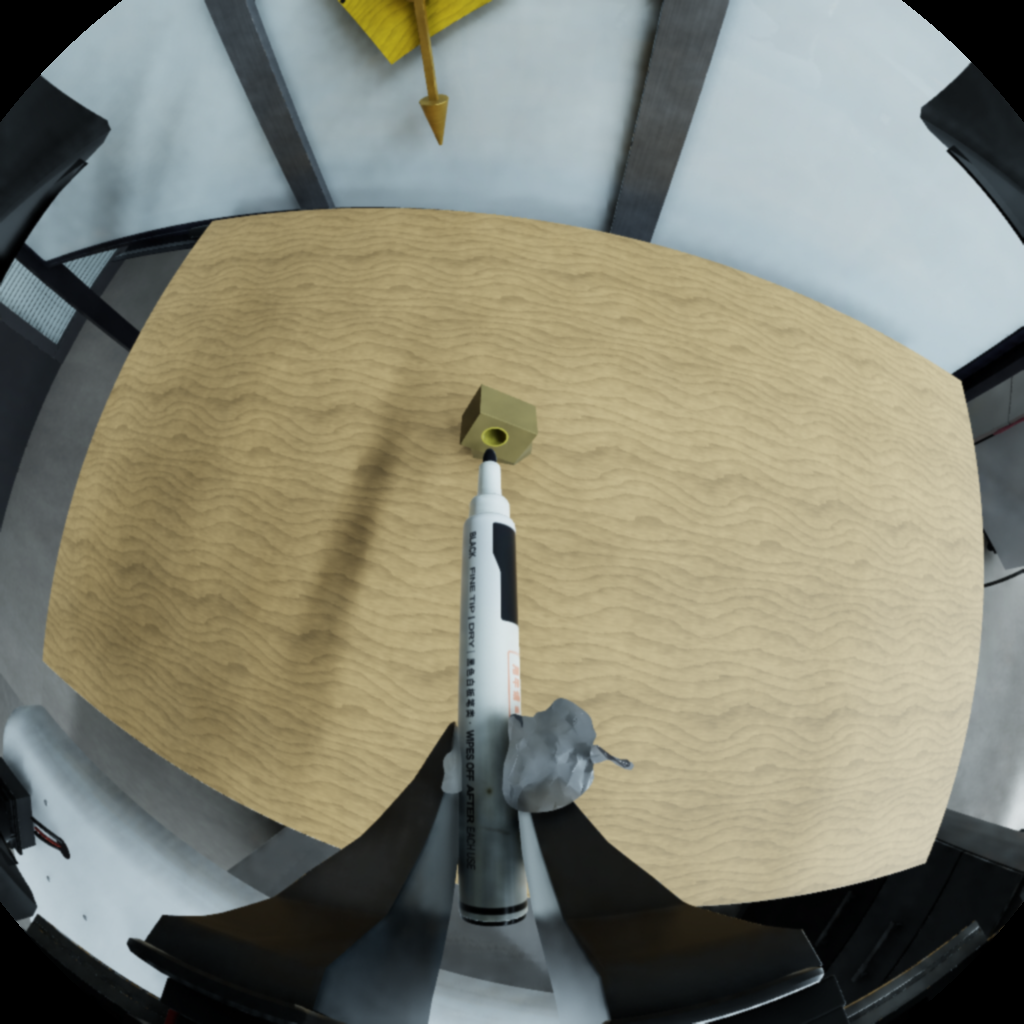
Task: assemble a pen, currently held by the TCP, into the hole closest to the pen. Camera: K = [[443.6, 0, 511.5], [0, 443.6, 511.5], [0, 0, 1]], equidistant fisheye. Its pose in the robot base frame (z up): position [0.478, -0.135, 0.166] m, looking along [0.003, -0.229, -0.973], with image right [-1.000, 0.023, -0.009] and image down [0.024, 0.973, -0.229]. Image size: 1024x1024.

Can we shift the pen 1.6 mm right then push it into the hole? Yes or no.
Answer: No. Swing the pen's rear end 4.5° towards the camera, pivoting on its leading end. Then make that move, and push it straight in.
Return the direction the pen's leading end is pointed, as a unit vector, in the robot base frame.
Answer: [0.00, -0.95, -0.32]
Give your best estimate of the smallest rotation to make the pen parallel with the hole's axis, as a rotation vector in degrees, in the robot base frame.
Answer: [5, 0, 0]
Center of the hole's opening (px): [494, 437]
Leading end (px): [489, 449]
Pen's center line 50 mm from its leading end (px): [489, 600]
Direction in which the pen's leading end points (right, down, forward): [-0.02, -0.85, 0.53]
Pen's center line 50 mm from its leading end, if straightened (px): [487, 594]
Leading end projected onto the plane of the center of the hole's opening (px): [490, 436]
